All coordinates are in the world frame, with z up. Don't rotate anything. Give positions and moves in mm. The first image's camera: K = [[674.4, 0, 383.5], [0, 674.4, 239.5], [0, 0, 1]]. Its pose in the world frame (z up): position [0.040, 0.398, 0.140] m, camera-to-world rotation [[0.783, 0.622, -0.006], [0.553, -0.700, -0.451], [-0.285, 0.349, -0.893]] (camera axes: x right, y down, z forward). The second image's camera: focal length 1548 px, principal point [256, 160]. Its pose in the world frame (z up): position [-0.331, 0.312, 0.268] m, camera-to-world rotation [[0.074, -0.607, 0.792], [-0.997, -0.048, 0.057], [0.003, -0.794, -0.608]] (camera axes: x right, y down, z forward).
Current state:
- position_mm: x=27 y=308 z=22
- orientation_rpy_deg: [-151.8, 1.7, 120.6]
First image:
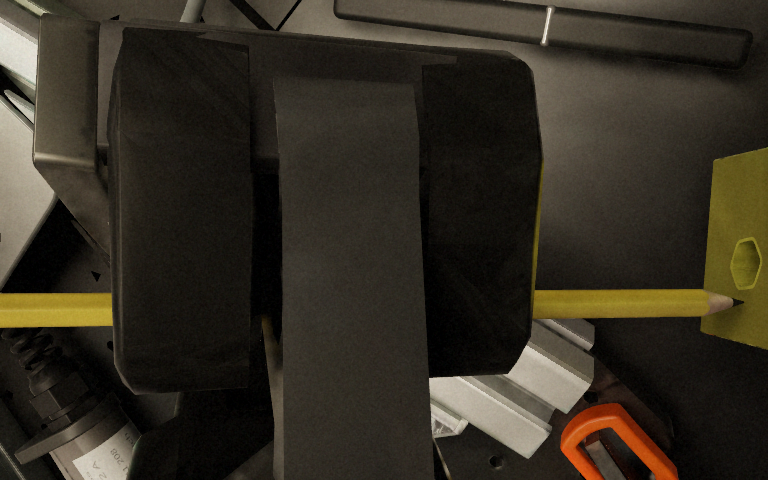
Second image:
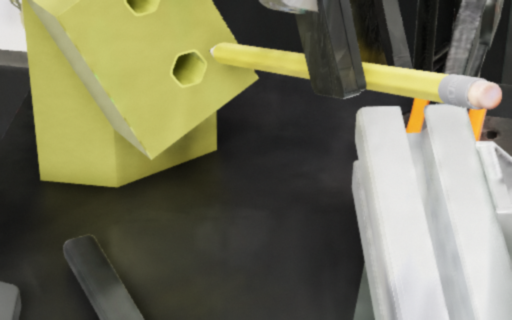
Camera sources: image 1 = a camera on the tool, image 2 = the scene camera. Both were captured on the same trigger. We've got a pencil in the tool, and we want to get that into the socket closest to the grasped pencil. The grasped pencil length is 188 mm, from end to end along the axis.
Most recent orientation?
[-151.8, 1.7, 120.6]
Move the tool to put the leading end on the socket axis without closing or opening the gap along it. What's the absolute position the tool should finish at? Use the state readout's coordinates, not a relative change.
x=22 y=315 z=18
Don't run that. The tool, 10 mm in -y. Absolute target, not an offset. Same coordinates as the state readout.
x=27 y=298 z=22
